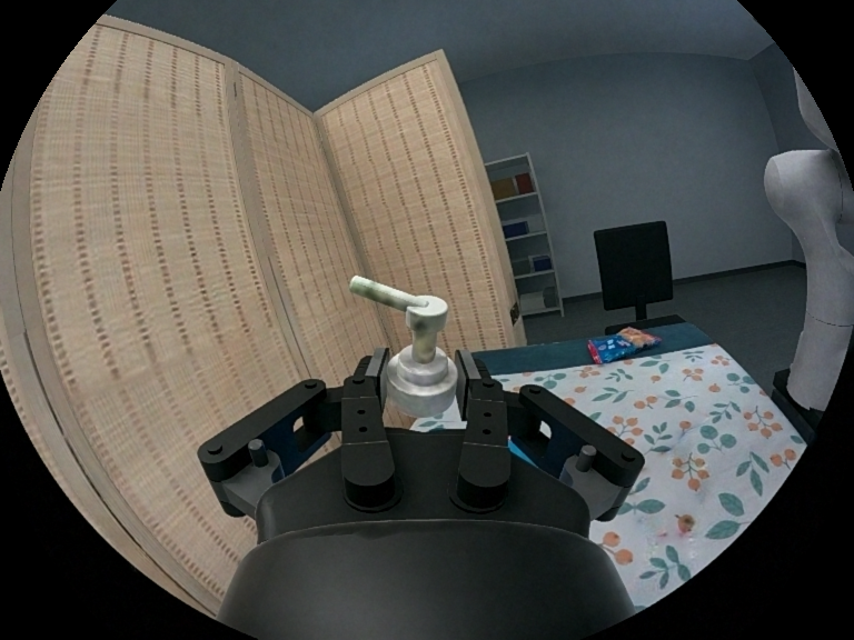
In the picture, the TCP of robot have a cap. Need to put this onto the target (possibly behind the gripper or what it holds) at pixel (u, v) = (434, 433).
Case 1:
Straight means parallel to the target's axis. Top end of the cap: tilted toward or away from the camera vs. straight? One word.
toward
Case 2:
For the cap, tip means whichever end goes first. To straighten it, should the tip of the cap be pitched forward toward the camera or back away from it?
The tip should be pitched forward toward the camera.
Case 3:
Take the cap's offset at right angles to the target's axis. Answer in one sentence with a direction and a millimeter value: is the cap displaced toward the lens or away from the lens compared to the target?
It is displaced 2.5 mm toward the lens.
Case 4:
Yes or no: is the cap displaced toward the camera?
Yes
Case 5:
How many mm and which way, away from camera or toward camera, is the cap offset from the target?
2.5 mm toward the camera.
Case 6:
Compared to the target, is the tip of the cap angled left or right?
Left.
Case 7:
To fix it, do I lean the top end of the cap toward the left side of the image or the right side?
Left side
